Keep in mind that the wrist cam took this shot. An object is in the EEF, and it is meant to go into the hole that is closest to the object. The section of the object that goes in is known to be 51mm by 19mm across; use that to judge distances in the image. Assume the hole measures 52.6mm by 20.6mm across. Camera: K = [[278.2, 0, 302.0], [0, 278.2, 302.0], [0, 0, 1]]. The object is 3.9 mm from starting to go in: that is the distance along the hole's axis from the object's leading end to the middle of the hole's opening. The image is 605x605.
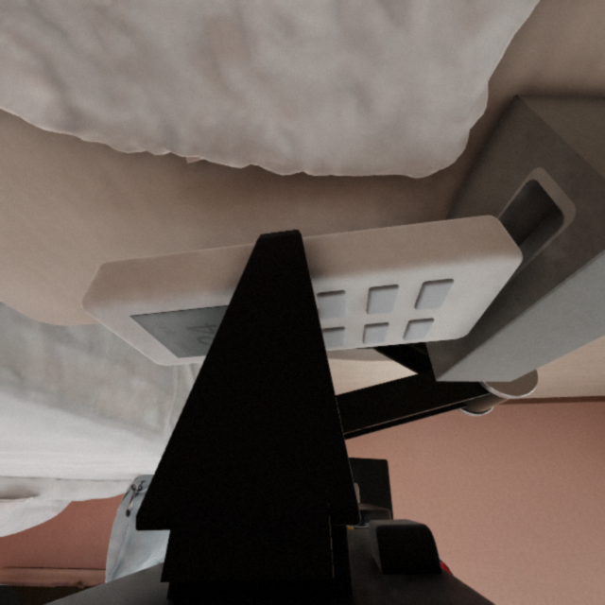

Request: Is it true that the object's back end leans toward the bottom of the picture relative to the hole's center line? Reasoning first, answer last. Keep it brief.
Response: Leading end at (482, 284)
50 mm back along its center line: (344, 298)
If it were straight, that would be at (345, 282)
The difference has a component of 17.1 px toward the bottom of the picture
At about 2.72 px/mm, that's 17.1 / 2.72 = 6.3 mm
Its back end leans asin(6.3 / 50) = 7° that way, so its leading end points toward the top of the picture
=> yes
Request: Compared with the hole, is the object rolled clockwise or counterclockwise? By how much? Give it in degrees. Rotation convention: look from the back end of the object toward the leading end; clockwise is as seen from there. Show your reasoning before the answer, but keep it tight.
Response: Across its leading end, its midline runs from (472, 266) to (493, 304)
Matched to the hole, that would run from (472, 265) to (493, 305)
So it's rolled about 2° counterclockwise
=> 2° counterclockwise
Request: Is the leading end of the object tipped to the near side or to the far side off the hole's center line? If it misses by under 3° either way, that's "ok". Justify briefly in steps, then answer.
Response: Leading end at (482, 284)
50 mm back along its center line: (344, 298)
If it were straight, that would be at (345, 282)
The difference has a component of 2.0 px to the far side
At about 0.52 px/mm, that's 2.0 / 0.52 = 3.8 mm
Its back end leans asin(3.8 / 50) = 4° that way, so its leading end points to the near side
=> near side
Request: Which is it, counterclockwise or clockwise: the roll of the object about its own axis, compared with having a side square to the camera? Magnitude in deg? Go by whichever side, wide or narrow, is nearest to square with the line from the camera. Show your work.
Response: Across its leading end, its midline runs from (472, 266) to (493, 304)
Square to the camera, that would run from (480, 259) to (485, 309)
So it's rolled about 36° counterclockwise
=> 36° counterclockwise
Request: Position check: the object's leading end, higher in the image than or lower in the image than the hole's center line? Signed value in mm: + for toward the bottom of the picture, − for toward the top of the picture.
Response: 9.2
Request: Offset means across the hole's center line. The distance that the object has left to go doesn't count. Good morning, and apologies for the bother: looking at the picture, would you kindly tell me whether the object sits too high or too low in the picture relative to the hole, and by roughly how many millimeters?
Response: Too low, by 9.2 mm
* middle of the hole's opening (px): (493, 259)
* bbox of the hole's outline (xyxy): [451, 174, 568, 320]
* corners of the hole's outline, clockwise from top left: (532, 174), (568, 219), (465, 320), (451, 281)
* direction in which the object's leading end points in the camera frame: [0.99, -0.10, -0.07]
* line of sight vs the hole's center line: 55°
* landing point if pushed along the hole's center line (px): (493, 284)
